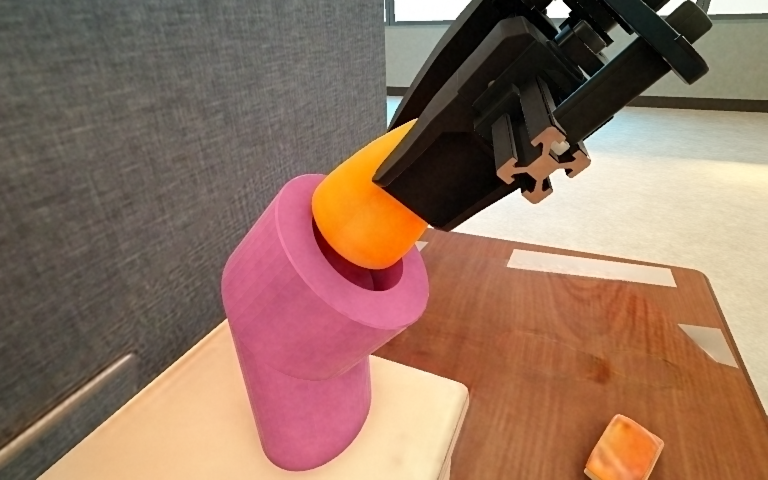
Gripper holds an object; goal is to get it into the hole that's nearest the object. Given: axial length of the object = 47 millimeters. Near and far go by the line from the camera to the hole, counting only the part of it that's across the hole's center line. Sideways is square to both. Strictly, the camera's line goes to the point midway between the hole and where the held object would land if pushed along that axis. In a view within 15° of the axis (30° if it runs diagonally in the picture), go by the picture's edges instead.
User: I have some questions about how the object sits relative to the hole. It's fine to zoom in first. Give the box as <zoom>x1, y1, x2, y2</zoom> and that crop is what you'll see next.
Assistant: <zoom>270, 140, 490, 360</zoom>
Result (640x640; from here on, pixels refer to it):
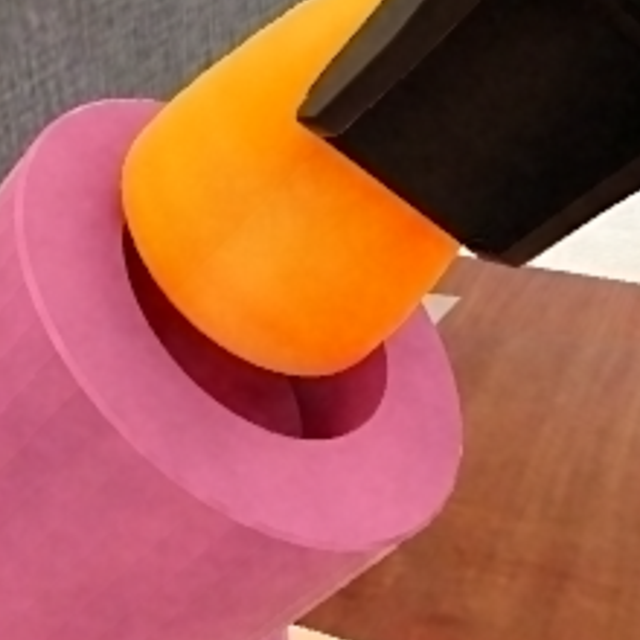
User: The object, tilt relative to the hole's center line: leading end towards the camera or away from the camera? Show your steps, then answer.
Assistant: If it were straight, the object would be seen about 57° from end-on
It's seen about 54° from end-on
Its tail end leans 57 - 54 = 3° towards the camera, so its leading end points away from the camera
So: away
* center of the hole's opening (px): (263, 302)
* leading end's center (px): (257, 247)
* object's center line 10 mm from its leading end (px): (308, 195)
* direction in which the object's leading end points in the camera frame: [-0.60, 0.55, 0.58]
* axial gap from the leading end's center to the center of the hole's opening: 3.5 mm
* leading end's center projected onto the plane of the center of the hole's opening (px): (239, 265)
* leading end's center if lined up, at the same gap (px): (281, 285)
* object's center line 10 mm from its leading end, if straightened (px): (310, 193)
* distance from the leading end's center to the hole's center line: 5.4 mm
